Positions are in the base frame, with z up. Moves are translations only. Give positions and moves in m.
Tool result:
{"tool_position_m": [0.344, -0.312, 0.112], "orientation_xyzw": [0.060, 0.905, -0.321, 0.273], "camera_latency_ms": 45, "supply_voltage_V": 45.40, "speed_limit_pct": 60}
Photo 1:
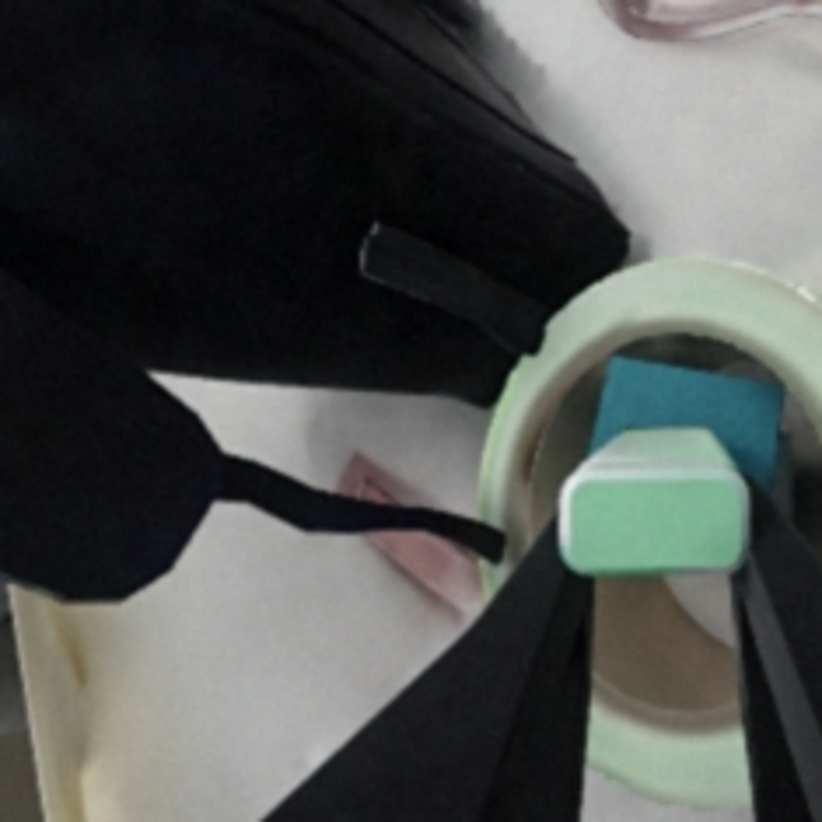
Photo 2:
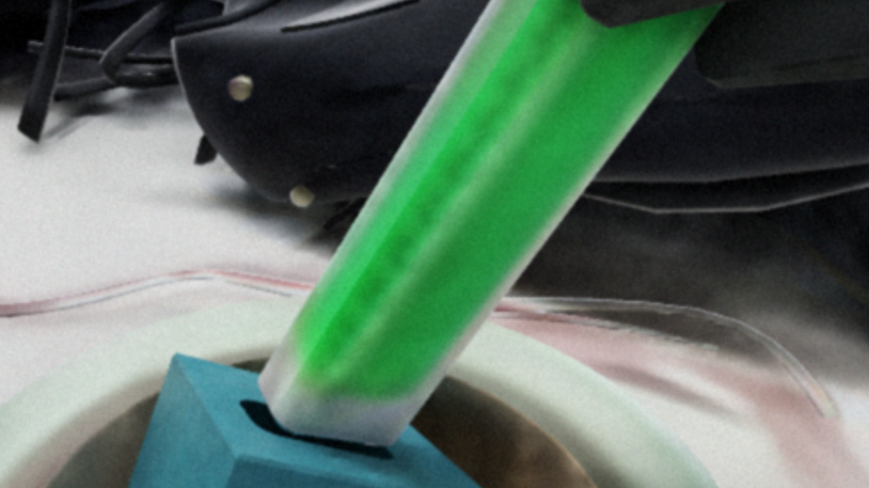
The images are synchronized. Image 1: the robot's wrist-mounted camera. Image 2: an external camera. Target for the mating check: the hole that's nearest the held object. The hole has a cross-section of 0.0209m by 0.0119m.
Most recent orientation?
[0.060, 0.905, -0.321, 0.273]

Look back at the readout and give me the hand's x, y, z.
[0.344, -0.312, 0.112]
